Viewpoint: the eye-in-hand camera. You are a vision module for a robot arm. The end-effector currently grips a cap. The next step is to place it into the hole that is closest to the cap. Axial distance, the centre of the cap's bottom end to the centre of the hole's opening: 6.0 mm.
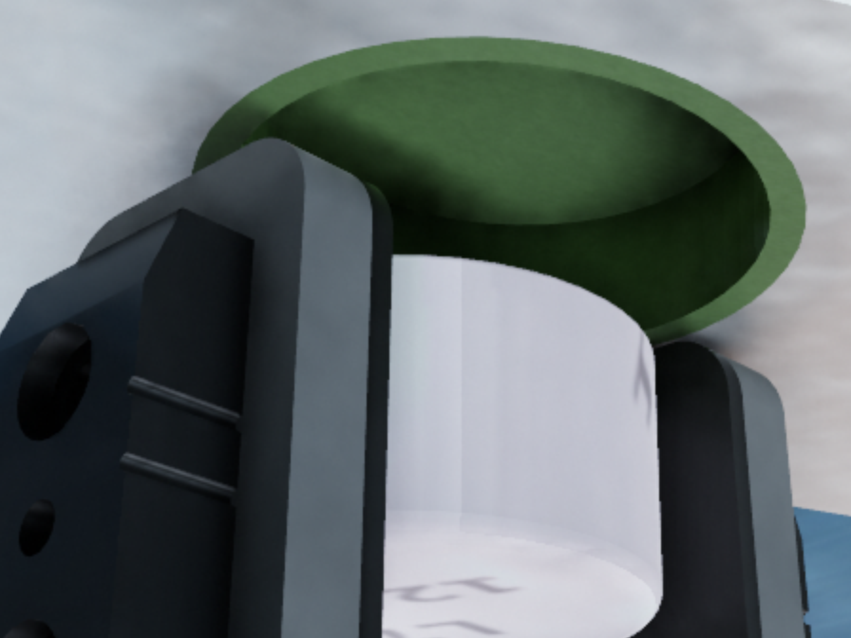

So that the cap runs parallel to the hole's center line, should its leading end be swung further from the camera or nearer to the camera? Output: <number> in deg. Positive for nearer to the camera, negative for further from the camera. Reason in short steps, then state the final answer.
Leading end at (413, 362)
10 mm back along its center line: (408, 504)
If it were straight, that would be at (401, 501)
The difference has a component of 3.3 px further from the camera
At about 6.03 px/mm, that's 3.3 / 6.03 = 0.5 mm
Its back end leans asin(0.5 / 10) = 3° that way, so its leading end points nearer to the camera
Final answer: -3
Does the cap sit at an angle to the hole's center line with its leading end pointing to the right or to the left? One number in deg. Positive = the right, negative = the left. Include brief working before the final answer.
Leading end at (413, 362)
10 mm back along its center line: (408, 504)
If it were straight, that would be at (401, 501)
The difference has a component of 6.9 px to the right
At about 15.62 px/mm, that's 6.9 / 15.62 = 0.4 mm
Its back end leans asin(0.4 / 10) = 2° that way, so its leading end points to the left
Final answer: -2
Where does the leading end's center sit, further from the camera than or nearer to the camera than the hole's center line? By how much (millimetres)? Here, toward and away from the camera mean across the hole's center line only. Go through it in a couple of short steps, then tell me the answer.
Leading end at (413, 362), hole at (499, 221)
Gap along the axis ≈ 6.0 mm
Pushed straight in, it lands at (420, 284)
Its miss has a component of 67.9 px further from the camera
Scale that way ≈ 7.59 px/mm
Offset = 67.9 / 7.59 = 8.9 mm
Final answer: Further, 8.9 mm
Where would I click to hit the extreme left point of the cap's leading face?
(169, 354)
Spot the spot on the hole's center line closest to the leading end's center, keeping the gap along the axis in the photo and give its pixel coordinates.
(494, 303)
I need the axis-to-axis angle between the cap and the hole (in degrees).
4 degrees
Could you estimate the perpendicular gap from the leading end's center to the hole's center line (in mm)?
10.2 mm
